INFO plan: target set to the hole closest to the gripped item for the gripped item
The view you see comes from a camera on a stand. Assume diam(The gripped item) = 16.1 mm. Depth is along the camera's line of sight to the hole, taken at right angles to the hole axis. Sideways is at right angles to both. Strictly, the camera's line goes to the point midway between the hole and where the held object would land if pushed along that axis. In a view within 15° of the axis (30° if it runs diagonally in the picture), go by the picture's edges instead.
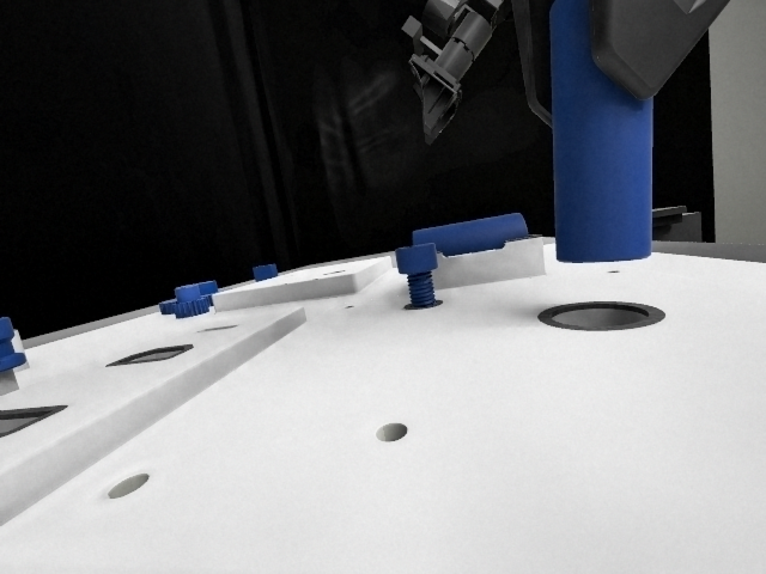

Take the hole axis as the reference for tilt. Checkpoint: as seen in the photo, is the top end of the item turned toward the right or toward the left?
right
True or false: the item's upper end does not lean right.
false
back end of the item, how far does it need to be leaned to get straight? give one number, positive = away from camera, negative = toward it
-3.5°
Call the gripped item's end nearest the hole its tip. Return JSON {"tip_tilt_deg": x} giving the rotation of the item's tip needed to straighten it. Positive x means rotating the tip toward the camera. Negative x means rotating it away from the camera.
{"tip_tilt_deg": -3.5}
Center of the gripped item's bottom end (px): [600, 259]
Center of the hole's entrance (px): [595, 314]
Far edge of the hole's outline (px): [595, 303]
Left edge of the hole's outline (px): [549, 315]
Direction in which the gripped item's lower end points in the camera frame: [0.09, 0.99, 0.12]
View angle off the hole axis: 74.3°
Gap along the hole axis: 1.10 cm
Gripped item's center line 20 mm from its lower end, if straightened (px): [592, 158]
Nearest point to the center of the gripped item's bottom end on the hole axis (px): [591, 261]
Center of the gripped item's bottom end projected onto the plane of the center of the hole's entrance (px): [604, 311]
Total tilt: 4.8°
